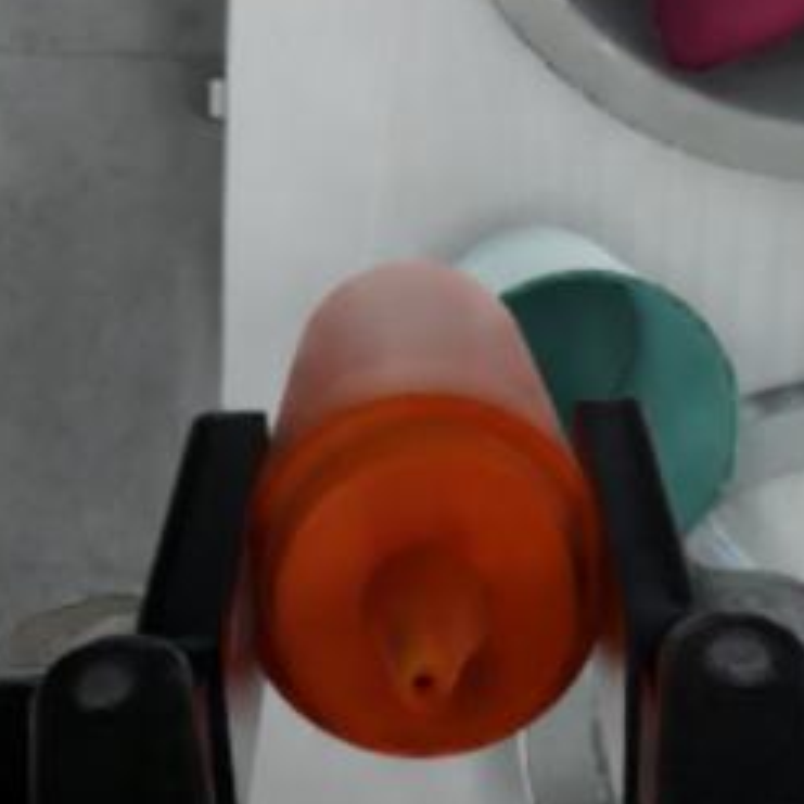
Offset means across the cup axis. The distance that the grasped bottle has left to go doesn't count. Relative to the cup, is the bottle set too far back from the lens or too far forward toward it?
Too far forward toward the lens, 15.9 mm.

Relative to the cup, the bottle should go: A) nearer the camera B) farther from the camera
B

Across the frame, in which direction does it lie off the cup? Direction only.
left

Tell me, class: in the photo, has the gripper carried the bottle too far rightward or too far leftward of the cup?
It has carried it too far leftward.
